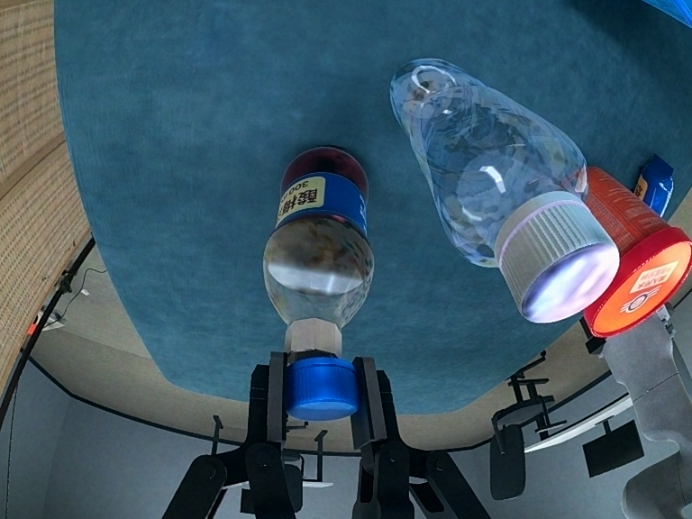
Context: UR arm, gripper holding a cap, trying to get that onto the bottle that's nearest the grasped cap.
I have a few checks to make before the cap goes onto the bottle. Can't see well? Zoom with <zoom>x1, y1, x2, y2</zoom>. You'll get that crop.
<zoom>240, 280, 390, 430</zoom>
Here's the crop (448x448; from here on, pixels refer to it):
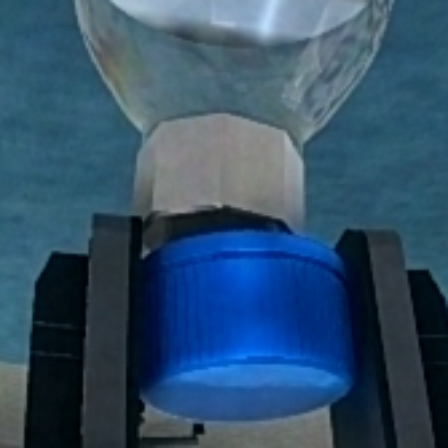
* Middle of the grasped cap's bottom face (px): [238, 278]
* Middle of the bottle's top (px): [215, 245]
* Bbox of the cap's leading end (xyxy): [131, 229, 343, 318]
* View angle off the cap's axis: 65°
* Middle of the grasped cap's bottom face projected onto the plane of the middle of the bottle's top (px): [239, 252]
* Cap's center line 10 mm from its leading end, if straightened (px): [235, 343]
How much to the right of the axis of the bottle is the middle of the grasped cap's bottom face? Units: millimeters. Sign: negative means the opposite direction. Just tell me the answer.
3.4
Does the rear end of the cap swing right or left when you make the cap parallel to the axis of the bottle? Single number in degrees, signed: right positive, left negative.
-5
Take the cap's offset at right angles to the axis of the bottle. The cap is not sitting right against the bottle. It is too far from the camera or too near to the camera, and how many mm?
Too far from the camera, by 2.2 mm.
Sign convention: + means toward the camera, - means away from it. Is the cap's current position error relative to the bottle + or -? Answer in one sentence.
The error is -.
